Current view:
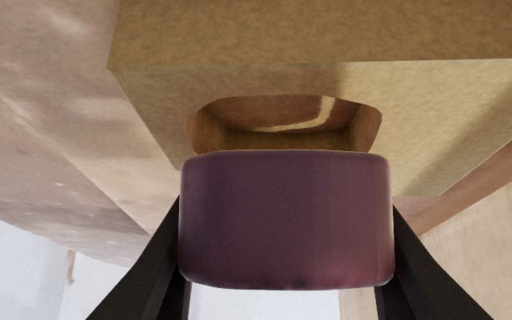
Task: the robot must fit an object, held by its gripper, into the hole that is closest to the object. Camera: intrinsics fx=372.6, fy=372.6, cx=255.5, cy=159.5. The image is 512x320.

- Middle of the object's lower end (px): (286, 163)
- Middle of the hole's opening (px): (285, 146)
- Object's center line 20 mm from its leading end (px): (286, 223)
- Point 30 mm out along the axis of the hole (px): (287, 229)
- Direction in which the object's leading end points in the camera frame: [0.00, -0.99, 0.13]
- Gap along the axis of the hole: 8.2 mm
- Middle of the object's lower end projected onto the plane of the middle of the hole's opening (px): (285, 141)
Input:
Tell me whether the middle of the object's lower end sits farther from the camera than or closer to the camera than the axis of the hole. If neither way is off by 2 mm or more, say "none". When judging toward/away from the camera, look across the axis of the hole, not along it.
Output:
Closer
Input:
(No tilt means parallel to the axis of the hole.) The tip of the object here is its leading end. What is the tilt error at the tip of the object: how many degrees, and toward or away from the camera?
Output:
16° toward the camera
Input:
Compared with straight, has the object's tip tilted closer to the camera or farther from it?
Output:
Closer to the camera.
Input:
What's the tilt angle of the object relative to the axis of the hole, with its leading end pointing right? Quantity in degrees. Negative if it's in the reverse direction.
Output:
+1
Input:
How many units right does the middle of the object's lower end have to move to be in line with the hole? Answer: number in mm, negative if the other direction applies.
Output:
-0.1
